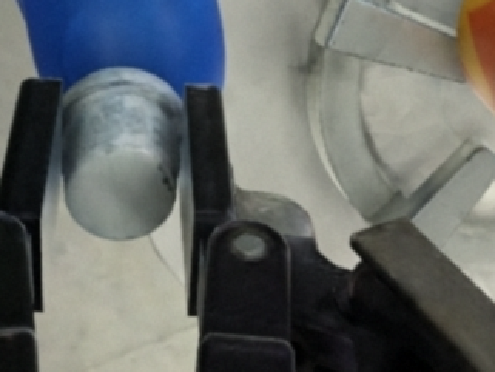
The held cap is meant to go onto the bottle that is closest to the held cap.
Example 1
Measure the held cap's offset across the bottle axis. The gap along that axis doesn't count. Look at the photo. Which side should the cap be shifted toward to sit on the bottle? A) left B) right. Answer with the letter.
B
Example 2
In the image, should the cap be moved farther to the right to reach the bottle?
Yes
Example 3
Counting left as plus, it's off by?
6 mm
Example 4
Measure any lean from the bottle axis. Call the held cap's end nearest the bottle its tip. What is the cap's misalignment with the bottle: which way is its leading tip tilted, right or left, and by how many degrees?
Right, 6.4 degrees
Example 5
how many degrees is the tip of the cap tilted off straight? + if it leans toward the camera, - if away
+4.3°
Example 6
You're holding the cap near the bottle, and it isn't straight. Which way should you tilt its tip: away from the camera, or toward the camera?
away
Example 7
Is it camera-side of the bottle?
No.
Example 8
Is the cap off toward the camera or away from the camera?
away from the camera
